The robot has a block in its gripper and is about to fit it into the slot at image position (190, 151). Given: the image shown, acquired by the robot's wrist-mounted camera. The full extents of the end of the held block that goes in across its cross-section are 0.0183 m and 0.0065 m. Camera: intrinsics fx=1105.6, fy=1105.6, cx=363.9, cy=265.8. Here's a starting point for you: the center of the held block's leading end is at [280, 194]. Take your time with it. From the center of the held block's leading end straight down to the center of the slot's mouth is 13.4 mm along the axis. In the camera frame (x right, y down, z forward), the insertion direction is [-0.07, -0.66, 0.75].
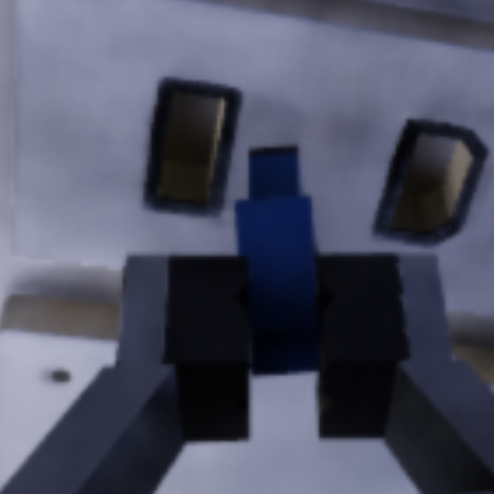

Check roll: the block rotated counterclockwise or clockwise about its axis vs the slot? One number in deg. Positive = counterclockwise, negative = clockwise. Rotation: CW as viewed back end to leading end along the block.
16

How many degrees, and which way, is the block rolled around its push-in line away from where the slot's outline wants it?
16° counterclockwise.
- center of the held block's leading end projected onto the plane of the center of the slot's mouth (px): [279, 138]
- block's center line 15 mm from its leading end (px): [282, 279]

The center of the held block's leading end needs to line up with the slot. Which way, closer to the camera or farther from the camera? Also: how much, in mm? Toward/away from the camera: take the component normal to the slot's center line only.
2.9 mm farther

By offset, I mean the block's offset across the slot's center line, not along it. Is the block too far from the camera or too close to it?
Too close to the camera, by 2.9 mm.

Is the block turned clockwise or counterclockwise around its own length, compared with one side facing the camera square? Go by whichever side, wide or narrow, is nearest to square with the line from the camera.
counterclockwise

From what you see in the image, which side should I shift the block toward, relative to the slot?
The left
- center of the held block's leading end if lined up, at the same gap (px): [186, 207]
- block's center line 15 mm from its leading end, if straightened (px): [282, 266]
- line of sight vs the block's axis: 47°

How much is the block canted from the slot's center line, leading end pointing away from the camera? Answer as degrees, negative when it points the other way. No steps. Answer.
-9

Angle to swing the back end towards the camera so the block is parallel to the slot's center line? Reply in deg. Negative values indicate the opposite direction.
9

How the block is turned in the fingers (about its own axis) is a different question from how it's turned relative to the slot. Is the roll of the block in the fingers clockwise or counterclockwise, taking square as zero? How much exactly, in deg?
7° counterclockwise
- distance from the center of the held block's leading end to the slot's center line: 13.2 mm
